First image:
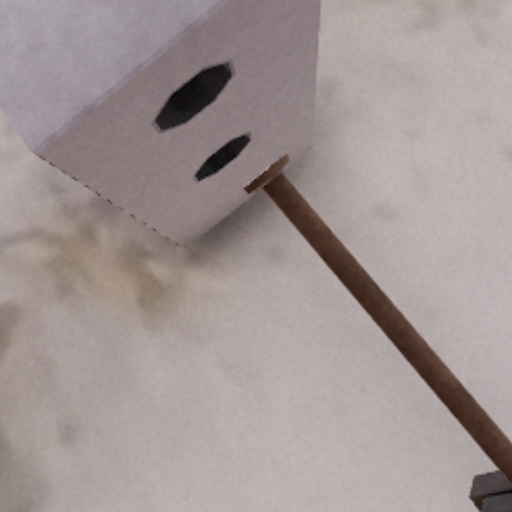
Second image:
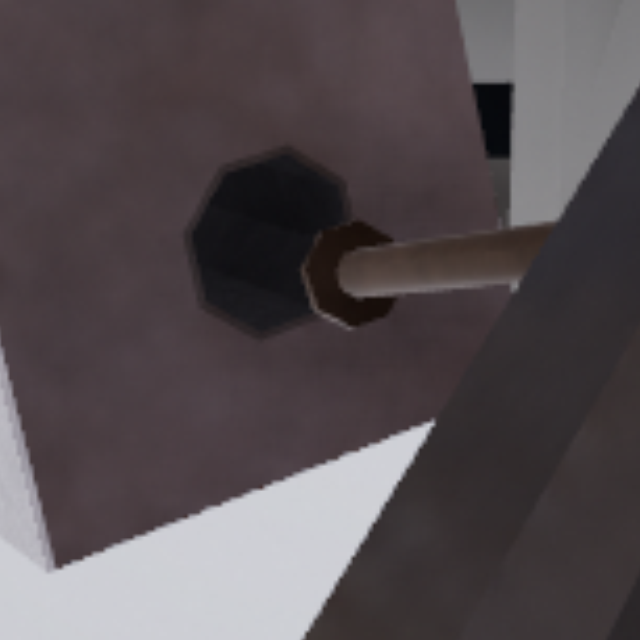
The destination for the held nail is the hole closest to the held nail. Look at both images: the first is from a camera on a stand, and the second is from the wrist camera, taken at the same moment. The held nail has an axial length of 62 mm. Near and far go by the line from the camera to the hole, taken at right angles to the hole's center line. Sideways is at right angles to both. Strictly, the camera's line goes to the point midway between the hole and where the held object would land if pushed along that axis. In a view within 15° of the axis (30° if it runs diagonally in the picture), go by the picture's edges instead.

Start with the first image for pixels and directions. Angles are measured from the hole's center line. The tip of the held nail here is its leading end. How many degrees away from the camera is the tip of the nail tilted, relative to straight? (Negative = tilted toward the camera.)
-13°

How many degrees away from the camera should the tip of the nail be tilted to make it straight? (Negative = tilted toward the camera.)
13°

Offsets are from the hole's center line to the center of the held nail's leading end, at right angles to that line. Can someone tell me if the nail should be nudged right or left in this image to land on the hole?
It should be nudged left.

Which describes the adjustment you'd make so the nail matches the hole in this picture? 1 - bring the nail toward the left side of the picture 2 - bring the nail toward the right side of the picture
1

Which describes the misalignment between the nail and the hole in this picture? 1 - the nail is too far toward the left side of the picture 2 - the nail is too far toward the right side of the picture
2
